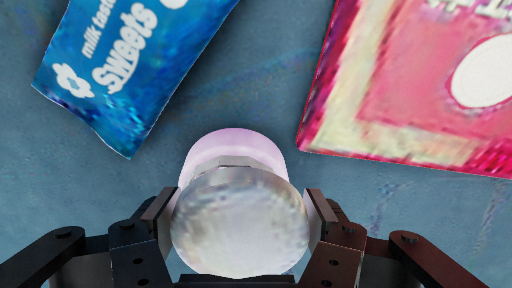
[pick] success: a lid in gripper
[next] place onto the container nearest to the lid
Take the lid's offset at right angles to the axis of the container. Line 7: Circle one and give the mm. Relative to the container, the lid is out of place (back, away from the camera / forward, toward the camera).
Forward, toward the camera, 8.8 mm
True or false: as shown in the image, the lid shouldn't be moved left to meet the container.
False
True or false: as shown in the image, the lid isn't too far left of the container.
True
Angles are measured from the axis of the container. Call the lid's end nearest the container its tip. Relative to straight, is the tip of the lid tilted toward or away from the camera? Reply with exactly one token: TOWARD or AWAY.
AWAY
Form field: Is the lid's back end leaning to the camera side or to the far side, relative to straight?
The back end leans 3° to the camera side.
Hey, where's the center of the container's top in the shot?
[232, 206]
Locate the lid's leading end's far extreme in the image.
[238, 266]
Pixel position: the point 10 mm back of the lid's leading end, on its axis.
[240, 238]
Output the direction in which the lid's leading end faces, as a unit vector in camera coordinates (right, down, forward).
[-0.02, -0.50, 0.87]
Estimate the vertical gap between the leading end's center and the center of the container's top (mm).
18.6 mm
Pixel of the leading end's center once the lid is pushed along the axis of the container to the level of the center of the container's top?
[241, 193]
